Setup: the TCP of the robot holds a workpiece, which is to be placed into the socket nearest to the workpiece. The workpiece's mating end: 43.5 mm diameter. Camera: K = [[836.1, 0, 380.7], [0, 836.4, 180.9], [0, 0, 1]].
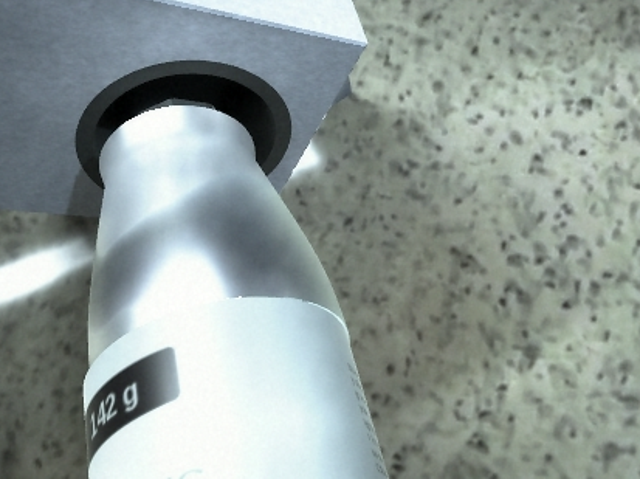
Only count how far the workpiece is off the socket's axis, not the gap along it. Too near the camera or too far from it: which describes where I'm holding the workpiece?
Too near the camera.
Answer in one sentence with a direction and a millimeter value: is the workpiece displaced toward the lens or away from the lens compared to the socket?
It is displaced 6.2 mm toward the lens.
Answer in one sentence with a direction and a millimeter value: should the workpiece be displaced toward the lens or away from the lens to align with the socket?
It should be displaced 6.2 mm away from the lens.
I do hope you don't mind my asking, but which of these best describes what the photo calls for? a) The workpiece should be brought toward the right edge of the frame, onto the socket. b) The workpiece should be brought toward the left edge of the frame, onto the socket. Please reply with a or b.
a
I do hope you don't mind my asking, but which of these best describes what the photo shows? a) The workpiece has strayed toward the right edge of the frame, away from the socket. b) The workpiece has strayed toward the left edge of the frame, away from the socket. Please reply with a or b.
b
